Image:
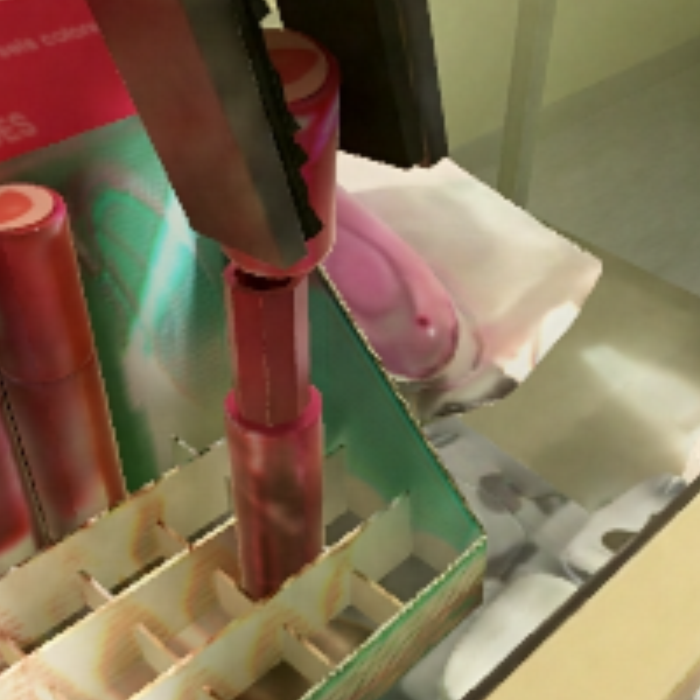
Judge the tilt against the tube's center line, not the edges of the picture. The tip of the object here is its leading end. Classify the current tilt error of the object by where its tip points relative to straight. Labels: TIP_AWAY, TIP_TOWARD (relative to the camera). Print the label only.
TIP_AWAY
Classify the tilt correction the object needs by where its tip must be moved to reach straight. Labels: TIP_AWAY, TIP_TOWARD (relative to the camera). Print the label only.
TIP_TOWARD
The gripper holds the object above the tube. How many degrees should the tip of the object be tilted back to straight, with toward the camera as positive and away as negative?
+15°
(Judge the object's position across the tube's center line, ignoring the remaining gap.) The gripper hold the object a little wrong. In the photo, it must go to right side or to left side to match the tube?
Left side
